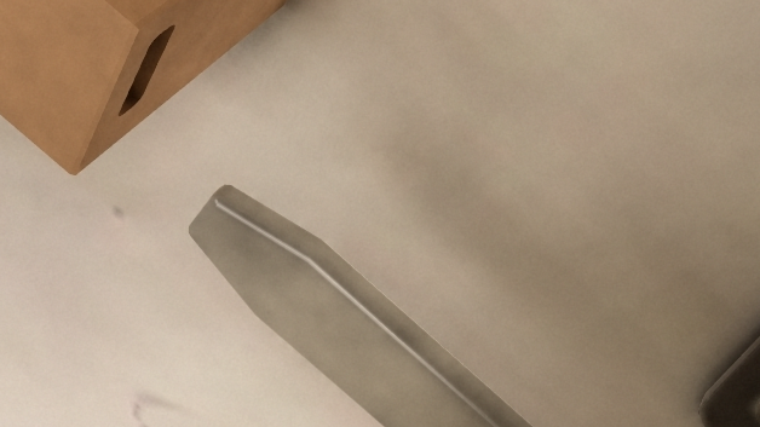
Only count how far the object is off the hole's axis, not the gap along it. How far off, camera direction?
3 mm too close to the camera.

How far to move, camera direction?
3 mm away from the camera.

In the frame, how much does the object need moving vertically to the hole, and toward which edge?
6 mm, toward the top edge

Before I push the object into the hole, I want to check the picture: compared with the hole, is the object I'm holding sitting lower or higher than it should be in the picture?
lower

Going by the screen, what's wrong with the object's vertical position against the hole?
It's low

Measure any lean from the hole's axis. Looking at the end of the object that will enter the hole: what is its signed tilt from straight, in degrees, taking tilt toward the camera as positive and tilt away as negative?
3.7°

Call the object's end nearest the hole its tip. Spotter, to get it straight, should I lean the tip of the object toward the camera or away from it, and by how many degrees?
Away from the camera, 3.7°
